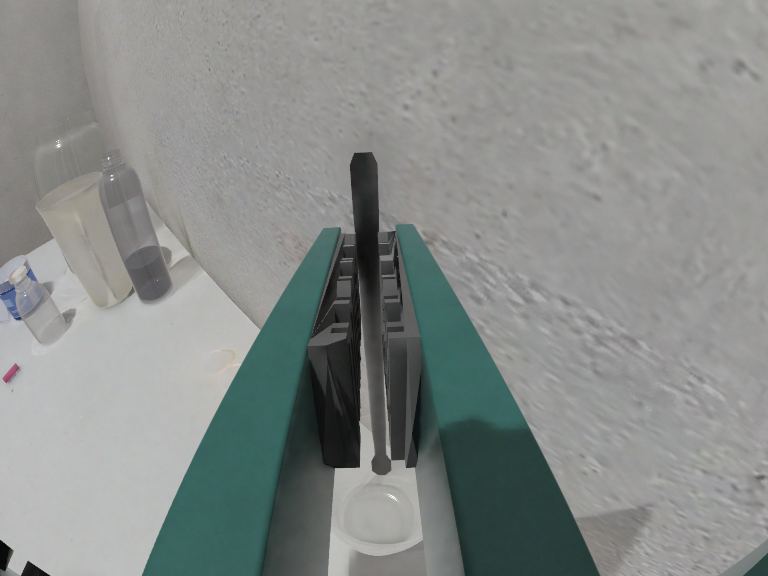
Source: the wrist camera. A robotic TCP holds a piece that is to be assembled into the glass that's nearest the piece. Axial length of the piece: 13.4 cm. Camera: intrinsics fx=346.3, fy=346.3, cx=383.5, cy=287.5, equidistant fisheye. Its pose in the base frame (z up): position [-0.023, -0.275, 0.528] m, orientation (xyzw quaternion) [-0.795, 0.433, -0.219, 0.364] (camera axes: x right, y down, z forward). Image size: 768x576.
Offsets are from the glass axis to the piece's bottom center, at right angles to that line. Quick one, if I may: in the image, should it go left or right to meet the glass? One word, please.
right
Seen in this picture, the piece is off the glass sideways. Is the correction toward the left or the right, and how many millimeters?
Toward the right, 1.1 mm
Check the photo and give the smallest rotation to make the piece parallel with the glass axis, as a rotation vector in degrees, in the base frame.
[7, -4, 0]
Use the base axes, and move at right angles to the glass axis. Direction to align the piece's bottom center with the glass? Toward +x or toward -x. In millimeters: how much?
+x, 0.6 mm
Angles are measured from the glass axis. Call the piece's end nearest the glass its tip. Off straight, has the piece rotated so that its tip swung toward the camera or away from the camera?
Toward the camera
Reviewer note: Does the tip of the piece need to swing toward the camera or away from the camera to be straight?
The tip needs to swing 6.9° away from the camera.
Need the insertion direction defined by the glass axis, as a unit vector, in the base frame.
[0.00, 0.00, -1.00]
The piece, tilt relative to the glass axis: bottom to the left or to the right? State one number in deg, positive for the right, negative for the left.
3.9
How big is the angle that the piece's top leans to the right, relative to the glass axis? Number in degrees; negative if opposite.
-3.9
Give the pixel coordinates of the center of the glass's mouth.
(384, 476)
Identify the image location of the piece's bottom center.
(382, 474)
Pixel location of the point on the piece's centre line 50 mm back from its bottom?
(377, 410)
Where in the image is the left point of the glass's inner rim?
(313, 467)
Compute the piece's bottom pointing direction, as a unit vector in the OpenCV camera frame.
[0.03, 0.84, 0.54]
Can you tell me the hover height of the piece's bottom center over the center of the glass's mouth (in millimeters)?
2.2 mm
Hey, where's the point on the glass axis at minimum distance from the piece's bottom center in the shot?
(384, 474)
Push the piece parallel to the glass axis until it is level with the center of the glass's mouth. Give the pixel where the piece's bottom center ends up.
(381, 476)
